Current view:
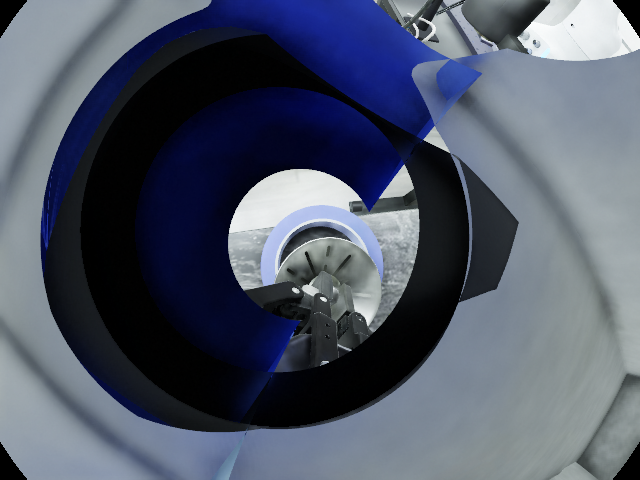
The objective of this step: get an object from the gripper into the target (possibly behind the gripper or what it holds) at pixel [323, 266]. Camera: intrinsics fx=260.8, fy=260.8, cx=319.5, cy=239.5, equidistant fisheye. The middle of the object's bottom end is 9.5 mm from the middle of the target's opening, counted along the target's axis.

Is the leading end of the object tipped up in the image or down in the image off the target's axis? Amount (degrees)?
Hard to tell from this view: somewhere between 11.0° up and 23.0° down. A closer look or another angle would help.
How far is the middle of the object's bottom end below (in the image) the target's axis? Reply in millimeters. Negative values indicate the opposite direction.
20
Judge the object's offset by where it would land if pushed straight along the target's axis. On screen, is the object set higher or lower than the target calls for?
lower
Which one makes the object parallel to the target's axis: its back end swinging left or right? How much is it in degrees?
Hard to tell from this view: somewhere between 37.0° left and 3.0° left. A closer look or another angle would help.
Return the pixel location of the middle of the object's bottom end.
(324, 291)
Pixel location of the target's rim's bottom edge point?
(323, 312)
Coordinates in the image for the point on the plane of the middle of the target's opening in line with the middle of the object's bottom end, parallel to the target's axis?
(323, 290)
